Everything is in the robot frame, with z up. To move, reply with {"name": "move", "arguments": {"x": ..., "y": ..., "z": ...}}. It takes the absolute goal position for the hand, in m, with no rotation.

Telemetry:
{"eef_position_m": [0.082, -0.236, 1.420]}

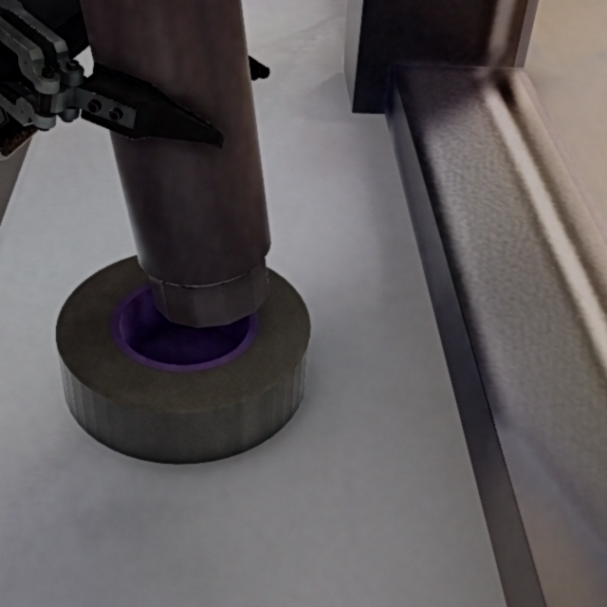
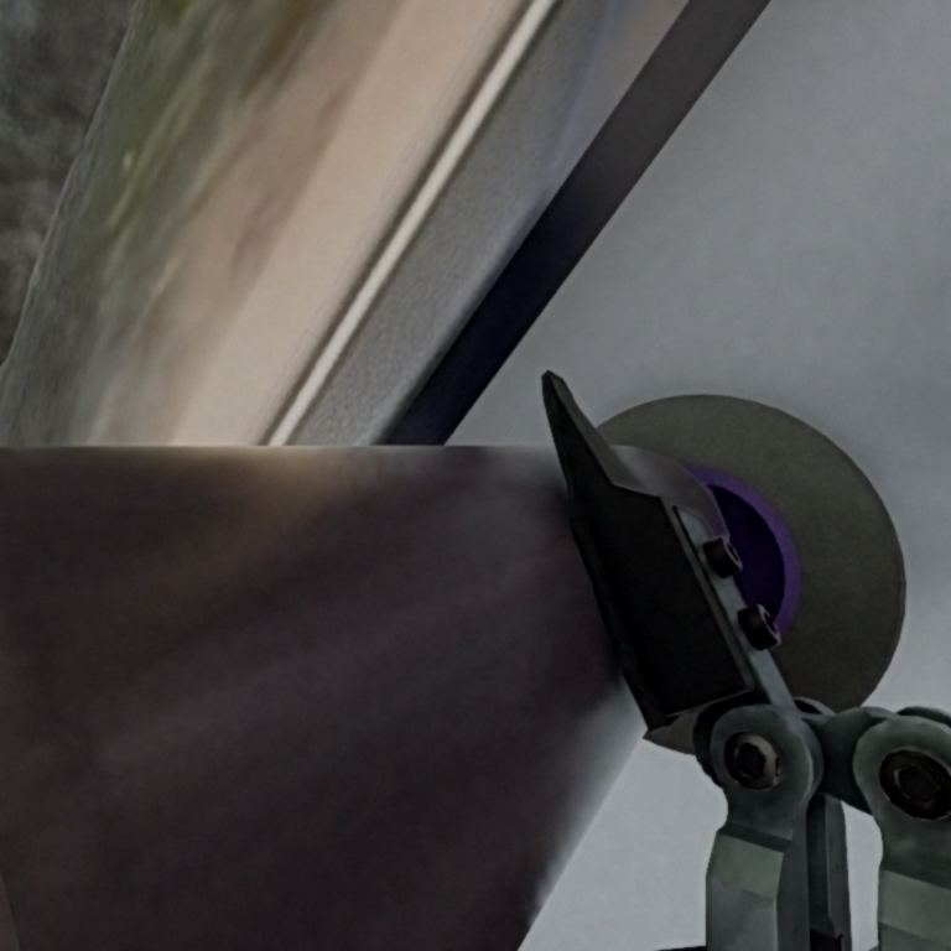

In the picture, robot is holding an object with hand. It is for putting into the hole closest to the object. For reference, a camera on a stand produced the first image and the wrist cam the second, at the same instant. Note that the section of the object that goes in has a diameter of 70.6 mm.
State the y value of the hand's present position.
-0.236
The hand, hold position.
{"name": "move", "arguments": {"x": 0.082, "y": -0.236, "z": 1.420}}
